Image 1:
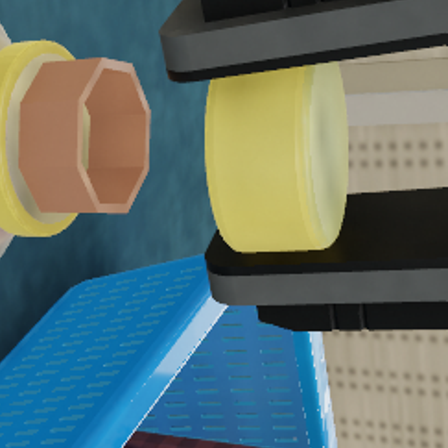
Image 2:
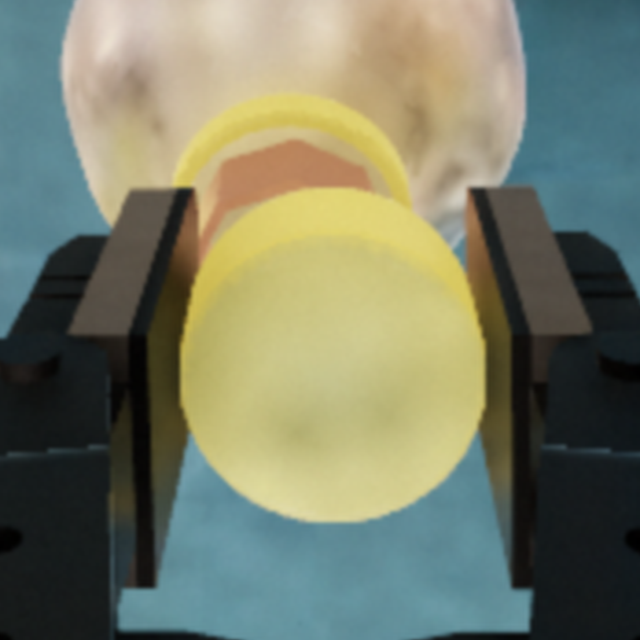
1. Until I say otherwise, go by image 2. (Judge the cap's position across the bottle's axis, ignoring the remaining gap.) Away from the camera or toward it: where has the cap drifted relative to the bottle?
Toward it
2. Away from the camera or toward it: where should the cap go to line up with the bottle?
Away from it
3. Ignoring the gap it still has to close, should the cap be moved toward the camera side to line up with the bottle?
No
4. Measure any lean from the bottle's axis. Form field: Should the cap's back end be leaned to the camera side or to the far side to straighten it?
The back end should be leaned 8° to the far side.
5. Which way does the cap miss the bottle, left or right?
right
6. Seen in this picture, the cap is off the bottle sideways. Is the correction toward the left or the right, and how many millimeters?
Toward the left, 4.6 mm
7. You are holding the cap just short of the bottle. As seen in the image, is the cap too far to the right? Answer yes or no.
Yes
